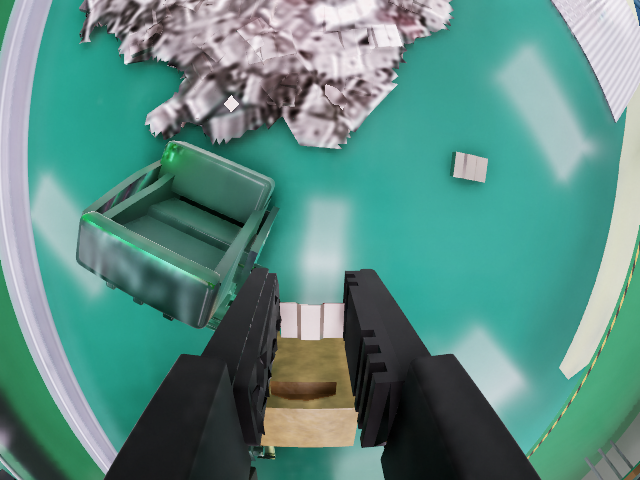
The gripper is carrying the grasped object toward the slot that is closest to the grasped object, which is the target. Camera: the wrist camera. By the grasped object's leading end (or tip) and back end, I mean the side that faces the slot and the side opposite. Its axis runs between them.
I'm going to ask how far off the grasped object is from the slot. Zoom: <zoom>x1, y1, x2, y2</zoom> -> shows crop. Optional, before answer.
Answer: <zoom>230, 260, 440, 470</zoom>
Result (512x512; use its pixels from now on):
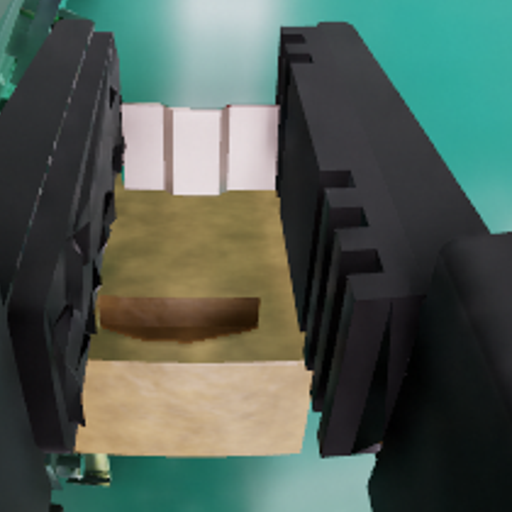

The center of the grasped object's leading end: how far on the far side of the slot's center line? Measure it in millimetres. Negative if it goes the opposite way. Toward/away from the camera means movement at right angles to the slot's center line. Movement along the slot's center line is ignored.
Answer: -7.9
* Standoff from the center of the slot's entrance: 28.4 mm
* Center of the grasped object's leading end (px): (203, 187)
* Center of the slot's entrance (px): (178, 319)

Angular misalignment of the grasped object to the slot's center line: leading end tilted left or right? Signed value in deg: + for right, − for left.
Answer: 0
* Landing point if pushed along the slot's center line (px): (201, 361)
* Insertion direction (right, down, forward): [-0.02, 0.96, 0.28]
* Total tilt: 0°
